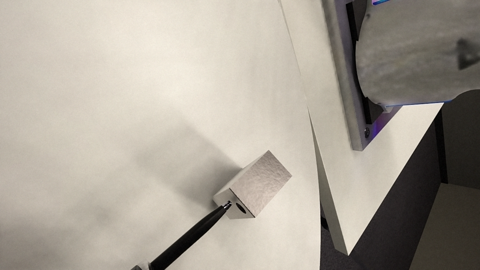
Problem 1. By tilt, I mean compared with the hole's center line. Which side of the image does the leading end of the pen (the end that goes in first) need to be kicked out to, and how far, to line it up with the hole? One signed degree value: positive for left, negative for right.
4°
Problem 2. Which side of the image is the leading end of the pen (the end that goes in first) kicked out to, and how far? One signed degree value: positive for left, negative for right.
-4°
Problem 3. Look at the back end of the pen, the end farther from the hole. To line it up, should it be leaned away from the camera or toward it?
Toward it
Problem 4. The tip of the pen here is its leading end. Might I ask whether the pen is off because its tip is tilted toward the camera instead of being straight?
Yes
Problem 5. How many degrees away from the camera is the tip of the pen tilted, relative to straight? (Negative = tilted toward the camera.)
-5°
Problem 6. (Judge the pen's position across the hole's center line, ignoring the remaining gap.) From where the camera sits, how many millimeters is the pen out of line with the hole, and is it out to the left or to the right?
7.7 mm, to the left
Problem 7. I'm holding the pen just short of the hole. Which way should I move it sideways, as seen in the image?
Right.
